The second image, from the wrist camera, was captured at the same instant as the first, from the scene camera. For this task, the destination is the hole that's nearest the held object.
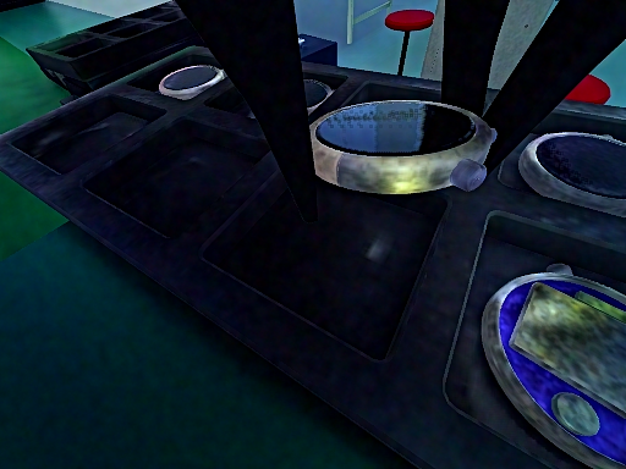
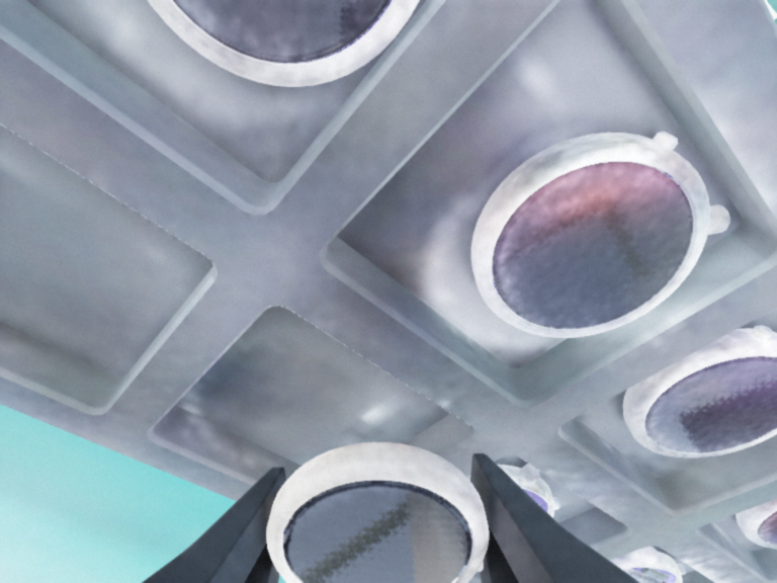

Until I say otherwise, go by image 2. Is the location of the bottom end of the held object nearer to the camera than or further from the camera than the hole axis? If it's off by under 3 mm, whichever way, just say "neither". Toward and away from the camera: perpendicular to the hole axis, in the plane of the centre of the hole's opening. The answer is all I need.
nearer
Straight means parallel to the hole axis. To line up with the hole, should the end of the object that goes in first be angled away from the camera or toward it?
toward
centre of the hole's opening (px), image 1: (328, 224)
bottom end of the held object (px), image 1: (387, 154)
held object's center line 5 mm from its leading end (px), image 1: (388, 136)
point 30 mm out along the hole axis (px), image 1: (324, 146)
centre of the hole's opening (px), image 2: (312, 436)
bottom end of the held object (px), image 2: (378, 516)
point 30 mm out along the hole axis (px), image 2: (291, 560)
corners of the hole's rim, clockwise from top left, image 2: (273, 300), (484, 435), (337, 521), (143, 437)
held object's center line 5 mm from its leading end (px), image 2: (378, 537)
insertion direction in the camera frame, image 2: [0.01, -0.59, 0.81]
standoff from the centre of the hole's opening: 22.1 mm
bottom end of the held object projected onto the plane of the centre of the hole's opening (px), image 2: (380, 430)
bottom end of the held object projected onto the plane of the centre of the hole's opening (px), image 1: (377, 208)
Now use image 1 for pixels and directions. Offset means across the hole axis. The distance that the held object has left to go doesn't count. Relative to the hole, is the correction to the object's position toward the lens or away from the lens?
Toward the lens
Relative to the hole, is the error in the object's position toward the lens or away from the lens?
Away from the lens
